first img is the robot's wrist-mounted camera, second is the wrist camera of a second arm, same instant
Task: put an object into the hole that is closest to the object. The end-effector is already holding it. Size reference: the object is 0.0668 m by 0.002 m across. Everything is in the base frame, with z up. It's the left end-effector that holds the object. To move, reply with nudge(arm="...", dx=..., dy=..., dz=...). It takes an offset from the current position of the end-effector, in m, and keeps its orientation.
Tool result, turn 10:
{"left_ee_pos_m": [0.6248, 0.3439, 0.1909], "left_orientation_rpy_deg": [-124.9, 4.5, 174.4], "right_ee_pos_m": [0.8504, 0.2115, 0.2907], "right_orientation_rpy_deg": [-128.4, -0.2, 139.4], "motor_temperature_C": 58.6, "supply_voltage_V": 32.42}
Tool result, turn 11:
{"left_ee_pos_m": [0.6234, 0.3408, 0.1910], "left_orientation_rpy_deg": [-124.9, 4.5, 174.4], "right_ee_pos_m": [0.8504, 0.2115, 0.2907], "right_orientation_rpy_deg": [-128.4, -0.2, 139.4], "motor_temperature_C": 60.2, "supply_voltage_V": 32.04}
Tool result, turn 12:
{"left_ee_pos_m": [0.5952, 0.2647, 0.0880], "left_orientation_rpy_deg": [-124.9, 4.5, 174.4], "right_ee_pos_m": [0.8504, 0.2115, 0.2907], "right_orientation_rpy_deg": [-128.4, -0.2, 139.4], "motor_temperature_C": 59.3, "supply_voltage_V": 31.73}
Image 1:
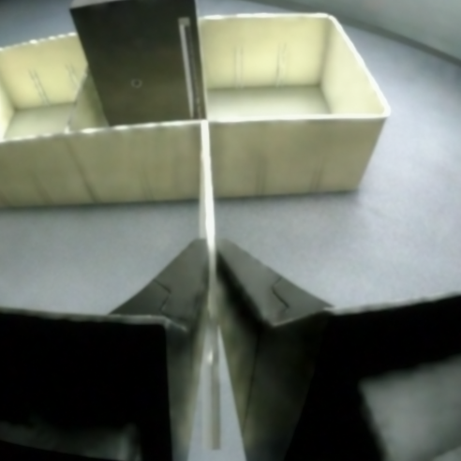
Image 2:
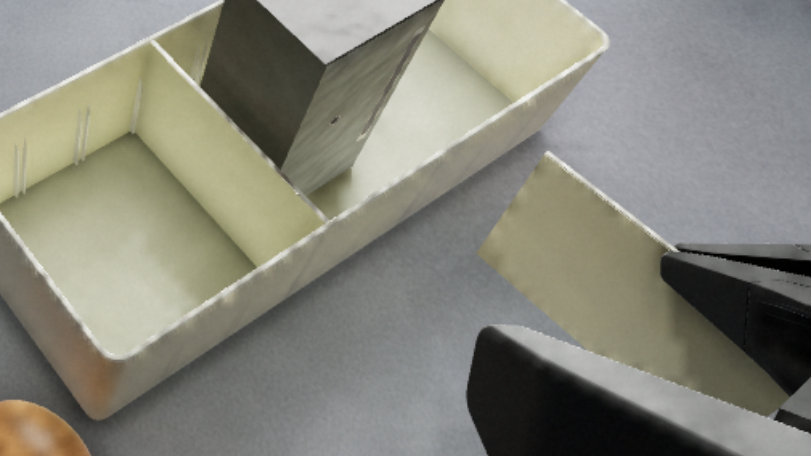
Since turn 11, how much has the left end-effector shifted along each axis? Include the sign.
[-0.0282, -0.0761, -0.1030]
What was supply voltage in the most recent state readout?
31.73 V
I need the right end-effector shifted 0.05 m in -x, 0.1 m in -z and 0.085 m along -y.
nudge(arm="right", dx=-0.0500, dy=-0.0850, dz=-0.1000)
